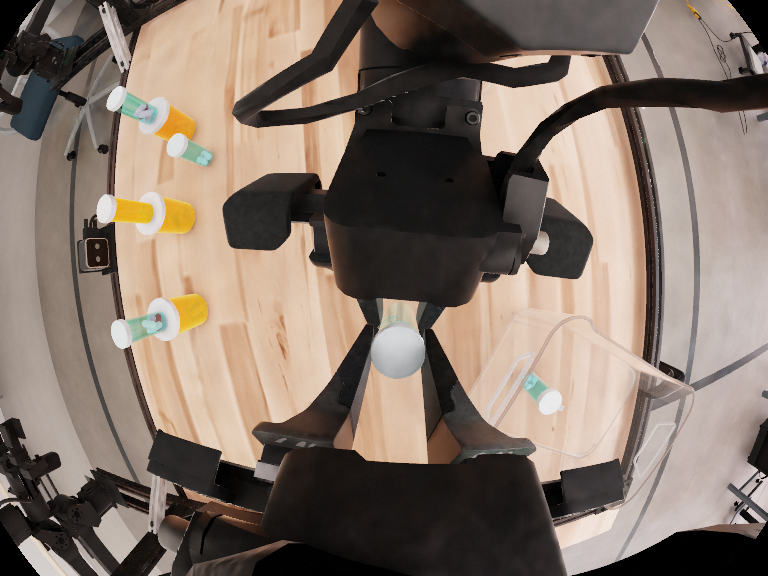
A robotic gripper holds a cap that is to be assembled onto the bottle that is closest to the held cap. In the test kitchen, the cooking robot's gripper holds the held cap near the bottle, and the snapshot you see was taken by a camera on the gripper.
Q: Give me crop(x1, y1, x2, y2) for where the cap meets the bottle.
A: crop(340, 290, 440, 390)
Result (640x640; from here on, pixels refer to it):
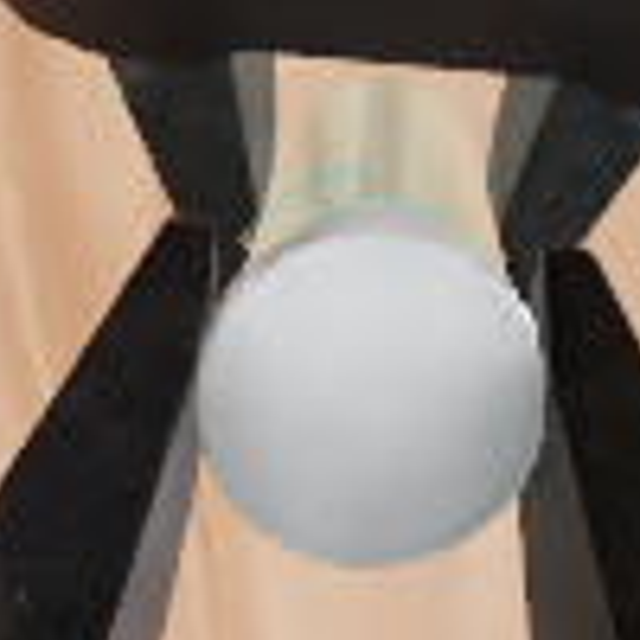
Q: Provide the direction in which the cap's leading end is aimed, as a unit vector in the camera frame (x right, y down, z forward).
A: [0.03, -0.06, 1.00]
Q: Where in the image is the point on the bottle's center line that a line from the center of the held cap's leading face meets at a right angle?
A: [374, 362]
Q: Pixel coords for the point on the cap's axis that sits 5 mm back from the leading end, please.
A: [371, 399]
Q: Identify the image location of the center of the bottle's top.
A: [374, 331]
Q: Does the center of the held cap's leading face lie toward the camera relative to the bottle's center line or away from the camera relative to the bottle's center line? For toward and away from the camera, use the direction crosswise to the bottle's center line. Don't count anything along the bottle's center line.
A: Away
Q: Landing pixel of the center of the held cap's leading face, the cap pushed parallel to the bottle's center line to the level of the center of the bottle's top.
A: [370, 350]
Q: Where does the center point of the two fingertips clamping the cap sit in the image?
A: [373, 275]
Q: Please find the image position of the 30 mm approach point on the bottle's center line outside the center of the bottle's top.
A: [373, 457]
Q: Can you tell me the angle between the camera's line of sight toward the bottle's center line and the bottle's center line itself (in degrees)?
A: 16°
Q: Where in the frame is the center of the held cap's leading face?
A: [370, 382]
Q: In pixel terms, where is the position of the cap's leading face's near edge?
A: [370, 213]
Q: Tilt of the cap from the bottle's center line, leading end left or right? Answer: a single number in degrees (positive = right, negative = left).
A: -1
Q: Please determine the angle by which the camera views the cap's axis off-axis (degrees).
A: 15°
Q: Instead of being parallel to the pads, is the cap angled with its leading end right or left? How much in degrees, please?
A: 0°
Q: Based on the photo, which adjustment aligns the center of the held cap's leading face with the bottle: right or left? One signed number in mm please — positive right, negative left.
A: 0
